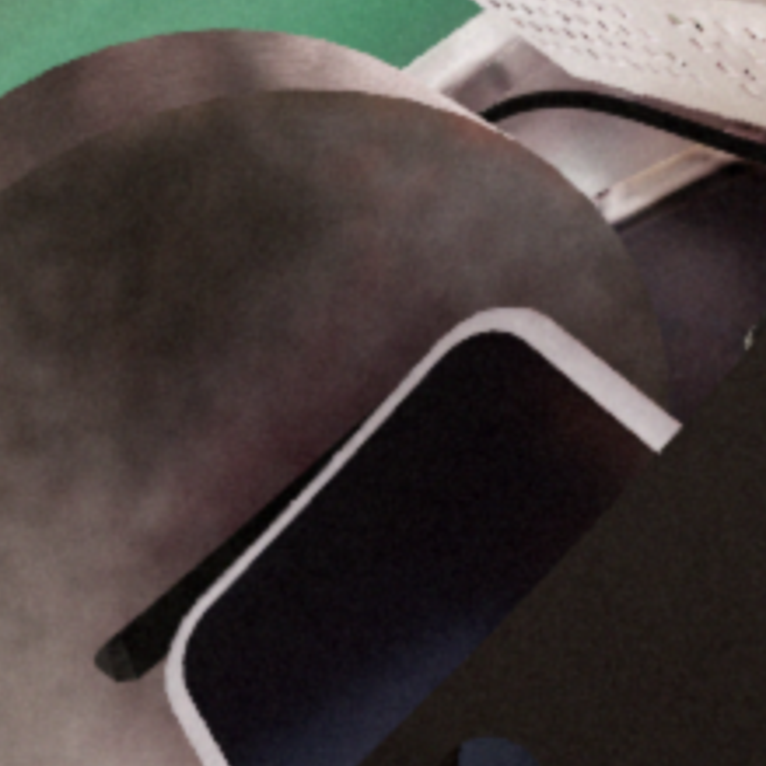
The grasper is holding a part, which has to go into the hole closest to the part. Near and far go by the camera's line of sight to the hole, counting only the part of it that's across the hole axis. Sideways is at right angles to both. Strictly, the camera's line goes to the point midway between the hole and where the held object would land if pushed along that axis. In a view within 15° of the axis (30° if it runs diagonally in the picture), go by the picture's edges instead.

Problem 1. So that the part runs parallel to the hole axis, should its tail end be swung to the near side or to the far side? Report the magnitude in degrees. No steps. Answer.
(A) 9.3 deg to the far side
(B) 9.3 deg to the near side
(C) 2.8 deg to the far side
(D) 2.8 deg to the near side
B
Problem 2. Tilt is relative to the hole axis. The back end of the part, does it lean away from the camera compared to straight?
Yes
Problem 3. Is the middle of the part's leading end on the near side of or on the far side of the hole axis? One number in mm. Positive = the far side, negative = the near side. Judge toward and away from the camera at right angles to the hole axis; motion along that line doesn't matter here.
-15.8
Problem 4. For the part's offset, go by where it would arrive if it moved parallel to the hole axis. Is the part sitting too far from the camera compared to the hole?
No
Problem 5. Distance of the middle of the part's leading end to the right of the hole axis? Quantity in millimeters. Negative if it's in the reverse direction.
10.3
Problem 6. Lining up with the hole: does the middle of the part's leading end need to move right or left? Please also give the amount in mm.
10.3 mm left
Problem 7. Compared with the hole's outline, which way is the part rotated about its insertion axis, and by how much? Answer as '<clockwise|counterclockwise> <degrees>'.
counterclockwise 5.8
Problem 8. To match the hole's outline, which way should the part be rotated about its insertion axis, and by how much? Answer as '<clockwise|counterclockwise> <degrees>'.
clockwise 5.8
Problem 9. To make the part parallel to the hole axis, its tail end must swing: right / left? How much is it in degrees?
4.2 deg left
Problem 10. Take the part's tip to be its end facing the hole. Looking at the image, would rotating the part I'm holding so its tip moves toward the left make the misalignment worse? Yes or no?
Yes
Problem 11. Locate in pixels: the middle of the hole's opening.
[279, 527]
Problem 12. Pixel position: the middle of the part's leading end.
[329, 483]
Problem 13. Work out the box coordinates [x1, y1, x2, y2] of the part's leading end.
[178, 318, 479, 635]
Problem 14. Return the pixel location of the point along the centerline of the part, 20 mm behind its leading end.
[394, 563]
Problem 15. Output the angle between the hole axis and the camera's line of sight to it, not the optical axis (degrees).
36.6
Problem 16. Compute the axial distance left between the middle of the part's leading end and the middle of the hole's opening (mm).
18.0
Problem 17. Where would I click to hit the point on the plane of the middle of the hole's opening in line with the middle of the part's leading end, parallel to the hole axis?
[293, 427]
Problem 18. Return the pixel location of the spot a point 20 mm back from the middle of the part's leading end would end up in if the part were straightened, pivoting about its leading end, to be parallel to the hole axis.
[377, 554]
